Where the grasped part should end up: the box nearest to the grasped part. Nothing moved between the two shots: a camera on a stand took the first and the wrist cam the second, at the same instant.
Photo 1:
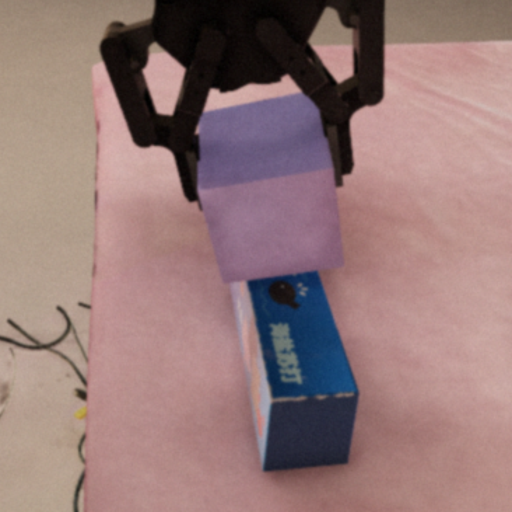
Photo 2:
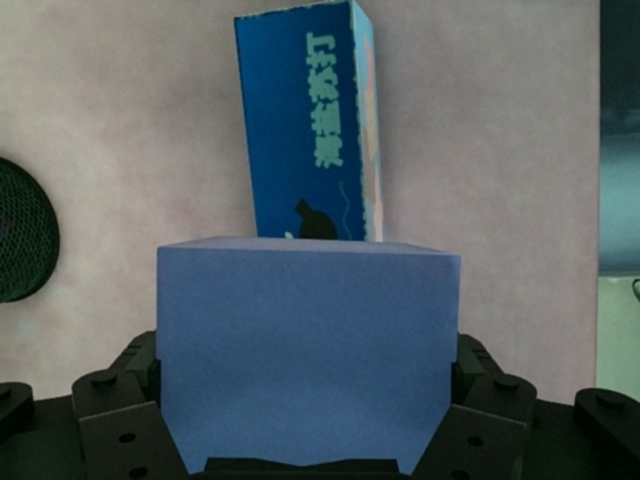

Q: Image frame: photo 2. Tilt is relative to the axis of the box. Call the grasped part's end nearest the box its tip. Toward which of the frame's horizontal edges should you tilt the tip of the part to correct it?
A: Toward the top edge

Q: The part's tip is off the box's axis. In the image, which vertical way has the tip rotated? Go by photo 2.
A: Down

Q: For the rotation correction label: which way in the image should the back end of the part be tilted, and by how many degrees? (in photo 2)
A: Left, 12.0°

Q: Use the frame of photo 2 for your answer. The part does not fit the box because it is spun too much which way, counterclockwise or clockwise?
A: clockwise

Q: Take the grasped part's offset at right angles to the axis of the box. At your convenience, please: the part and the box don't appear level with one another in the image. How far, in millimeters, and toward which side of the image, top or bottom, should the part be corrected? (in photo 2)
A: Toward the top, 12.6 mm

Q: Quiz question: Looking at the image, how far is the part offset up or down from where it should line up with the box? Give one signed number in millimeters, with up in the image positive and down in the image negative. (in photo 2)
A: -12.6 mm

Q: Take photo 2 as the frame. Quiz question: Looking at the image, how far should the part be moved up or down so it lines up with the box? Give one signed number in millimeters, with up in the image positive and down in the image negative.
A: +12.6 mm

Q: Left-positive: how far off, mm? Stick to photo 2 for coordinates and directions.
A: -1.5 mm
